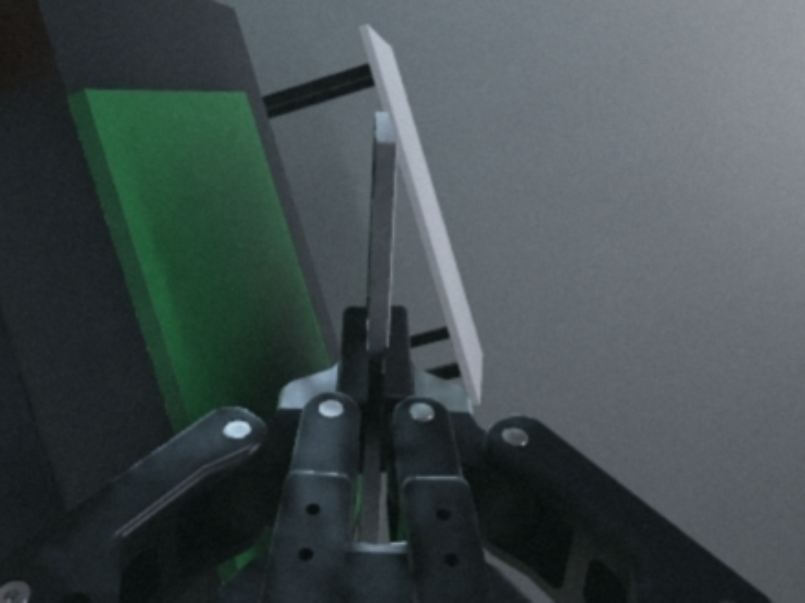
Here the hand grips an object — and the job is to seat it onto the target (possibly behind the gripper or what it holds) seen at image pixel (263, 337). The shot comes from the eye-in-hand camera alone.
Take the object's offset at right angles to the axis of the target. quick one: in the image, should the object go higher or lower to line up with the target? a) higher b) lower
a
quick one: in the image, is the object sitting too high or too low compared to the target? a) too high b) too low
b
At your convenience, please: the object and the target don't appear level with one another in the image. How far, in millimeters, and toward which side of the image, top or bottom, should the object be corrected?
Toward the top, 2.5 mm
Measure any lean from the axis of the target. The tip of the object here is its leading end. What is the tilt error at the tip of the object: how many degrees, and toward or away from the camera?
12° toward the camera
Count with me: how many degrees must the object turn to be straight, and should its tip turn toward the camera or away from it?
12 degrees, away from the camera.
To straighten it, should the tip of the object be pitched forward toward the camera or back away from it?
The tip should be pitched back away from the camera.
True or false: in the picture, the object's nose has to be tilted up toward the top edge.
False
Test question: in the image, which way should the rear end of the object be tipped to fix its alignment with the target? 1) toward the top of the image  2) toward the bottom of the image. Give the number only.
1
